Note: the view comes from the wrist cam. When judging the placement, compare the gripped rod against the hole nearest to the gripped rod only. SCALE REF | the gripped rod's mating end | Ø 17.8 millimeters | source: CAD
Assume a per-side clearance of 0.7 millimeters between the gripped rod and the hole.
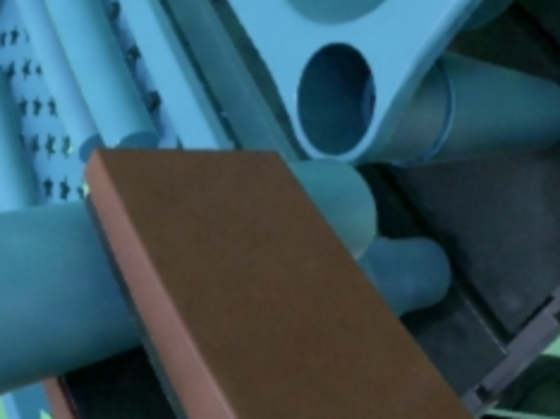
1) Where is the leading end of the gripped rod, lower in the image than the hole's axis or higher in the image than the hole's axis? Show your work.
Leading end at (336, 209), hole at (333, 98)
Gap along the axis ≈ 3.7 mm
Pushed straight in, it lands at (352, 208)
Its miss has a component of 109.7 px toward the bottom of the picture
Scale that way ≈ 5.92 px/mm
Offset = 109.7 / 5.92 = 18.5 mm
So: Lower

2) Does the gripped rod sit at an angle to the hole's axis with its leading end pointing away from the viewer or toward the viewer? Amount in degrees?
Away, 7 degrees

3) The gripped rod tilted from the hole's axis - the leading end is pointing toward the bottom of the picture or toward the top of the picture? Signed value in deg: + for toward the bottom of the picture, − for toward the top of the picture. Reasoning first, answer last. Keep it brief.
Leading end at (336, 209)
50 mm back along its center line: (77, 282)
If it were straight, that would be at (49, 220)
The difference has a component of 55.3 px toward the bottom of the picture
At about 8.14 px/mm, that's 55.3 / 8.14 = 6.8 mm
Its back end leans asin(6.8 / 50) = 8° that way, so its leading end points toward the top of the picture
So: -8

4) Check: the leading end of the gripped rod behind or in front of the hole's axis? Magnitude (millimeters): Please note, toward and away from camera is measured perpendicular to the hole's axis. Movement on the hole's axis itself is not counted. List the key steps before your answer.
Leading end at (336, 209), hole at (333, 98)
Gap along the axis ≈ 3.7 mm
Pushed straight in, it lands at (352, 208)
Its miss has a component of 19.8 px toward the viewer
Scale that way ≈ 4.16 px/mm
Offset = 19.8 / 4.16 = 4.8 mm
So: In front, 4.8 mm
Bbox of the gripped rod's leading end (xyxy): [295, 156, 380, 261]
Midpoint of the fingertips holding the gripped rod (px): (145, 240)
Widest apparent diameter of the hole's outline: 112 px
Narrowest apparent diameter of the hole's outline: 77 px
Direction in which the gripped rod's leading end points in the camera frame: [0.54, -0.03, 0.84]
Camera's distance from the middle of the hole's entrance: 13.7 cm
